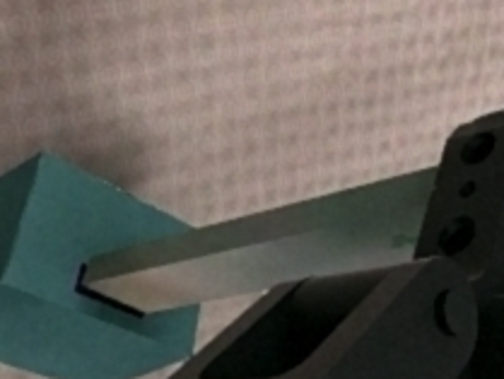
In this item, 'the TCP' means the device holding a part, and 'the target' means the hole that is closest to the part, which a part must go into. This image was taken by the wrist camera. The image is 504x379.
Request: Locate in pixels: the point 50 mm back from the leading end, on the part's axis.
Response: (246, 256)

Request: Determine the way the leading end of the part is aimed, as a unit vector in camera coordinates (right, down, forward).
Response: [-0.79, 0.28, 0.54]

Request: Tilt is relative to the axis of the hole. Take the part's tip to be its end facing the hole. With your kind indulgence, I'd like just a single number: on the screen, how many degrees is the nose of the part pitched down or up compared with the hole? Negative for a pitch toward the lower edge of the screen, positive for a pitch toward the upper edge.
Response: +7.2°

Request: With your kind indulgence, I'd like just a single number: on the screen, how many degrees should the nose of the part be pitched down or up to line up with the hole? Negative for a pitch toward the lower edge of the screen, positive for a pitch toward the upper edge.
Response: -7.2°

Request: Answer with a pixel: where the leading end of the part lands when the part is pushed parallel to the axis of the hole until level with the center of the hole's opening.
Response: (113, 288)

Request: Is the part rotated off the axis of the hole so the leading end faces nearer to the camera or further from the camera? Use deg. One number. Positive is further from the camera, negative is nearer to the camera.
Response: 6.9

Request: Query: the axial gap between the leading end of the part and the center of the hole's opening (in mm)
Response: 2.5 mm

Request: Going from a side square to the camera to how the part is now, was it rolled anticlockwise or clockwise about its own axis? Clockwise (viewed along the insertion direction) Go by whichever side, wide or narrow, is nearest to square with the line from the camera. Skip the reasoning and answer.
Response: Clockwise

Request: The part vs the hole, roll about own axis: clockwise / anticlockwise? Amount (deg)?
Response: Clockwise, 1.1°

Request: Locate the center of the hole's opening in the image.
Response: (112, 291)

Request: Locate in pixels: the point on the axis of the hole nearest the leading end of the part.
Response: (118, 288)

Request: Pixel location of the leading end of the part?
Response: (119, 285)

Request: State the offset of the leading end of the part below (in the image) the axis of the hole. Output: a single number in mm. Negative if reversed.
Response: -0.7

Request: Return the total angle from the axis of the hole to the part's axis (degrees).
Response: 10.0°
